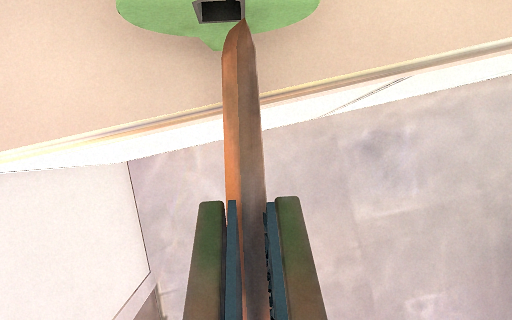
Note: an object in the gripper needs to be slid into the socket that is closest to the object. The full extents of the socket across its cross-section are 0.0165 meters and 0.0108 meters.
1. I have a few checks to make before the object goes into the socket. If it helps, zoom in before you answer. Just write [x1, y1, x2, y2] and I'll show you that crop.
[140, 0, 340, 200]
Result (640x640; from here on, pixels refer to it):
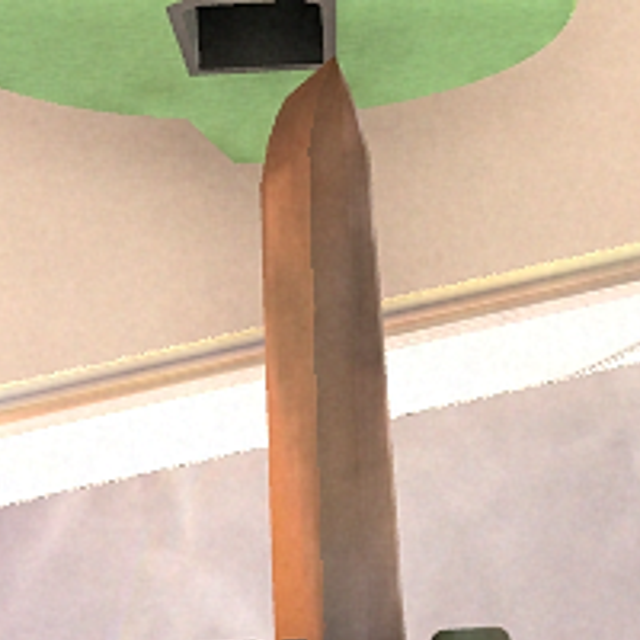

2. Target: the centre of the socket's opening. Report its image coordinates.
(256, 36)

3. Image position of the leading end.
(310, 76)

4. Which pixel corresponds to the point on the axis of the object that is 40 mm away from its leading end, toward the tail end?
(335, 565)

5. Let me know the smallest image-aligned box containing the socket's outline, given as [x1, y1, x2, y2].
[181, 0, 324, 69]

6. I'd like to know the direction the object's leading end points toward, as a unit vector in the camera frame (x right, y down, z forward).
[-0.05, -1.00, 0.02]

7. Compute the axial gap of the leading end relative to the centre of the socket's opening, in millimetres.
3.2 mm

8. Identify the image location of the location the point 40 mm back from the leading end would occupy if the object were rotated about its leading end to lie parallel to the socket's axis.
(339, 564)

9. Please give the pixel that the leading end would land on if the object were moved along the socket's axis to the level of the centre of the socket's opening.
(307, 36)

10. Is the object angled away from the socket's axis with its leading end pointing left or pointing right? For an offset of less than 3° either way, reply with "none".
none

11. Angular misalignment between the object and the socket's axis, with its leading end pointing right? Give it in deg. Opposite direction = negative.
0

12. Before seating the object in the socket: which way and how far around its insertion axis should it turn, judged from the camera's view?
counterclockwise 23°

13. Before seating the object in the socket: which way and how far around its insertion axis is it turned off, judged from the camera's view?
clockwise 23°

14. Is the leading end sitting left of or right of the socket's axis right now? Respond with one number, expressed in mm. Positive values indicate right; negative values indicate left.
4.1

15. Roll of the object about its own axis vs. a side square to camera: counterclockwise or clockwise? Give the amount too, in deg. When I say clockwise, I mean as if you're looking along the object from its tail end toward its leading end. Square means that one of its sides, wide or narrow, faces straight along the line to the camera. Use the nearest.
Clockwise, 22°

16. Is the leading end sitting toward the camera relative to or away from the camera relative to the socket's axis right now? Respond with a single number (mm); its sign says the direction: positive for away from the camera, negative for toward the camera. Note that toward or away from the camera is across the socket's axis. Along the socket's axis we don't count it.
0.5
